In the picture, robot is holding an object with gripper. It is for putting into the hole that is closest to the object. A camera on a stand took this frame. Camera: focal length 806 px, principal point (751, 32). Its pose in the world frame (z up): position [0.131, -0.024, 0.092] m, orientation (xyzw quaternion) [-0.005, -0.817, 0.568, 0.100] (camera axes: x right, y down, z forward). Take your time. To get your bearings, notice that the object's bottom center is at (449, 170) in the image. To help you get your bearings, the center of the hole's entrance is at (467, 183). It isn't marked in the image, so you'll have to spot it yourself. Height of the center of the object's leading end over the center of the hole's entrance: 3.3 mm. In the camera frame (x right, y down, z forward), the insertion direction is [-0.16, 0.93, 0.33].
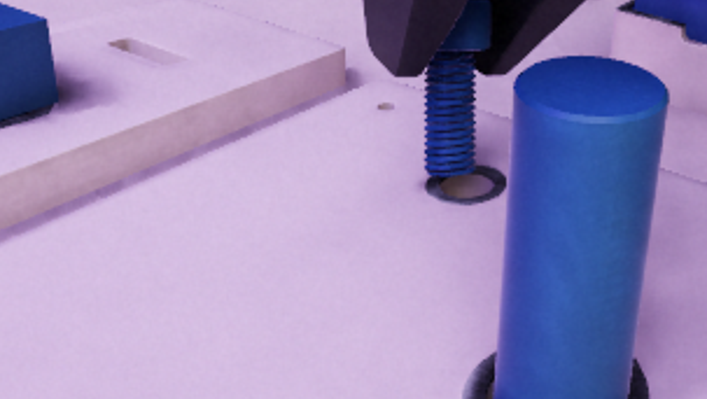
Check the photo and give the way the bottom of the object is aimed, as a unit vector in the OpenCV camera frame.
[-0.02, 1.00, 0.05]
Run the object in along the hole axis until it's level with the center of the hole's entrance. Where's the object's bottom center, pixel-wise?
(449, 188)
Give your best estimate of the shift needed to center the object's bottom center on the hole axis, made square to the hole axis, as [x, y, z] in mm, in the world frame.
[-2.5, -1.8, 0.0]
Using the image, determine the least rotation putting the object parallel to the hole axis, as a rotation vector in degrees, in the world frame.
[-18, -5, 0]
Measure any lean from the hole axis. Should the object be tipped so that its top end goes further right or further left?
right
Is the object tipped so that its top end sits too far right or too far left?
left
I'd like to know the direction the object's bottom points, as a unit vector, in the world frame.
[-0.09, 0.31, -0.95]
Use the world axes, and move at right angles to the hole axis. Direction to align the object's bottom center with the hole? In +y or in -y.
-y
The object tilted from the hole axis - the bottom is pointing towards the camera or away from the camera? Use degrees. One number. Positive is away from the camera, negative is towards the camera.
-19
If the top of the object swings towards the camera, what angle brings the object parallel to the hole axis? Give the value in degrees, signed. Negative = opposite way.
19
